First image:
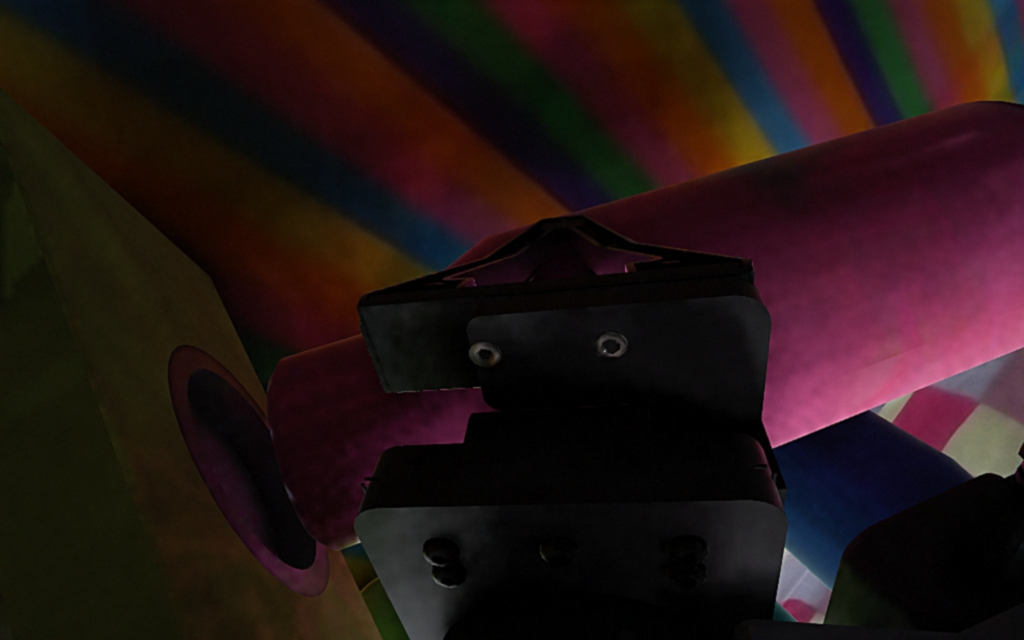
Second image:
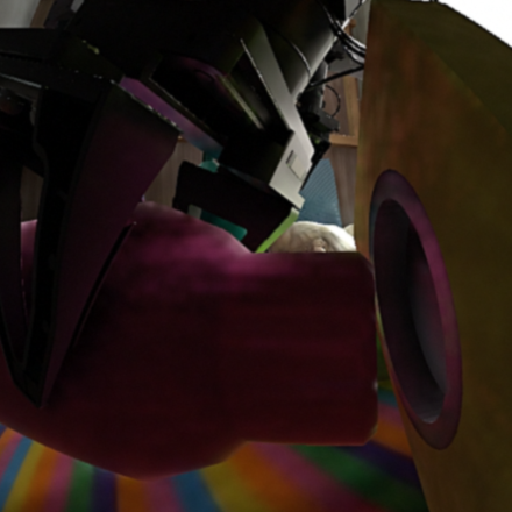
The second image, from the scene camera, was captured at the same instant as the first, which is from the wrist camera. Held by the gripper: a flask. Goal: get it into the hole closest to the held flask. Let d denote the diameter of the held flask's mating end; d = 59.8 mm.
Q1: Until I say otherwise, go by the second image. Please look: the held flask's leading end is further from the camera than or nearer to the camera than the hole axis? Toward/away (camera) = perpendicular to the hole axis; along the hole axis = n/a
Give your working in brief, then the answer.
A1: The second image: leading end at [373, 347], hole at [400, 312]
The first image: leading end at [300, 455], hole at [257, 465]
Let g be the gap along the axis, d the offset away from the second image's camera, and s the offset downward in the second image
s ≈ 8.6 mm
In the second image it looks 10.2 mm out along the axis: 0.97 g + 0.24 d - 0.01 s = 10.2
In the first image it looks 3.8 mm across the axis (down is positive): 0.63 d - 0.77 s = 3.8
Solving: g = 6.5 mm, d = 16.5 mm
Answer: Further

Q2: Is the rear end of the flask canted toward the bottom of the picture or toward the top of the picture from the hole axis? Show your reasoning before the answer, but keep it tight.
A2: Leading end at [373, 347]
50 mm back along its center line: [221, 346]
If it were straight, that would be at [218, 374]
The difference has a component of 27.2 px toward the top of the picture
At about 3.15 px/mm, that's 27.2 / 3.15 = 8.6 mm
Its rear end leans asin(8.6 / 50) = 10° that way, so its leading end points toward the bottom of the picture
Answer: Up

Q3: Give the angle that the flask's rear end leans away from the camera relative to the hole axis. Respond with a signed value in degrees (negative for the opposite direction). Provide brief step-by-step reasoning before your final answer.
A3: If it were straight, the flask would be seen about 82° from end-on
It's seen about 88° from end-on
Its rear end leans 88 - 82 = 6° further from the camera, so its leading end points nearer to the camera
Answer: 6
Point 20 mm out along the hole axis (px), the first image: [325, 426]
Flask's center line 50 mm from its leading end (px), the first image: [457, 402]
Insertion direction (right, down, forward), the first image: [-0.85, 0.49, -0.20]
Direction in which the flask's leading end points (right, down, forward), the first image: [-0.94, 0.30, -0.18]
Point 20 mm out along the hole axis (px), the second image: [326, 325]
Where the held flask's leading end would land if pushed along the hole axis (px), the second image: [393, 343]
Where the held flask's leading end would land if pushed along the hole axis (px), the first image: [279, 467]

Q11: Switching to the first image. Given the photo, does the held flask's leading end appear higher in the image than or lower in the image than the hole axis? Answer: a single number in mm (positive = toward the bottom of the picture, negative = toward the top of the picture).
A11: 3.6

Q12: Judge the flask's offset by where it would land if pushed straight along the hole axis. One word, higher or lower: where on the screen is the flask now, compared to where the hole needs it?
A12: lower
